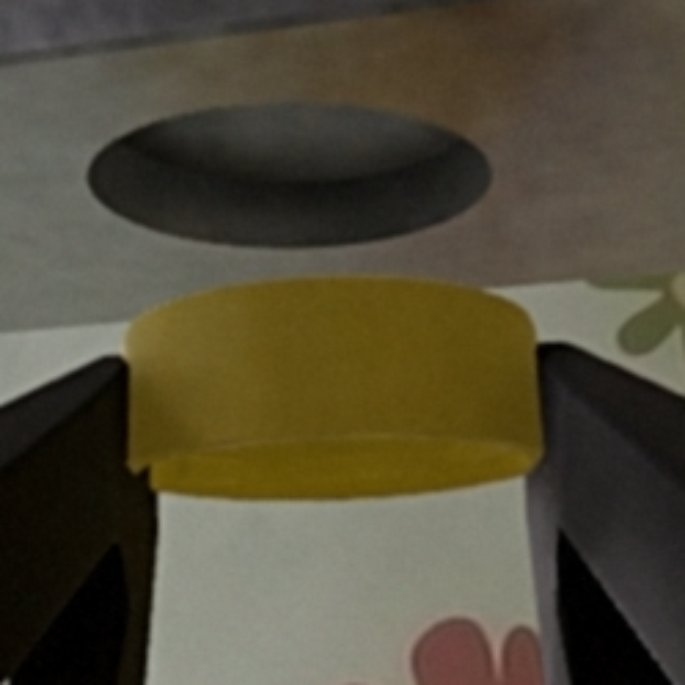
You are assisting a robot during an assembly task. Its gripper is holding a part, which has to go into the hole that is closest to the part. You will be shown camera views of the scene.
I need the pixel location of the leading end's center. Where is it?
x=329, y=329
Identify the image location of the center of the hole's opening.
x=291, y=185
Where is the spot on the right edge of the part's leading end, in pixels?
x=533, y=323
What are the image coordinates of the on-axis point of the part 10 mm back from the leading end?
x=334, y=469
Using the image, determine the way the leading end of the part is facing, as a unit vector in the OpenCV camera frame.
[-0.04, -0.96, 0.29]
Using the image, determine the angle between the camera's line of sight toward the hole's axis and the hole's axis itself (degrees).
69
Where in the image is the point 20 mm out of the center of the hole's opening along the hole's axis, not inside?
x=294, y=450
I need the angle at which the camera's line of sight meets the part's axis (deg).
75
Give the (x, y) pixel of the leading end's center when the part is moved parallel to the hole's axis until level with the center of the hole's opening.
x=326, y=176
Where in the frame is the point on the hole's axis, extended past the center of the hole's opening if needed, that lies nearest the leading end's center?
x=292, y=337
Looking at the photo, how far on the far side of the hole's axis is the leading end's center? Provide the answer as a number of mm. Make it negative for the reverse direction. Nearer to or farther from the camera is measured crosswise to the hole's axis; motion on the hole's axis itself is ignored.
-1.9
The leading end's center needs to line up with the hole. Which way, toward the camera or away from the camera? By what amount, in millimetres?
1.9 mm away
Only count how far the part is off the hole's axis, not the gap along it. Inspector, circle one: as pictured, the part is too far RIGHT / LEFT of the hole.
Right
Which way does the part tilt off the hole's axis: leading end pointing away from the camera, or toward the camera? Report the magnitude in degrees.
0°
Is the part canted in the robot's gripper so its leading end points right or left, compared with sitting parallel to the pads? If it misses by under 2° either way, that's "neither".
neither
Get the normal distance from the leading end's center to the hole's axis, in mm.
3.3
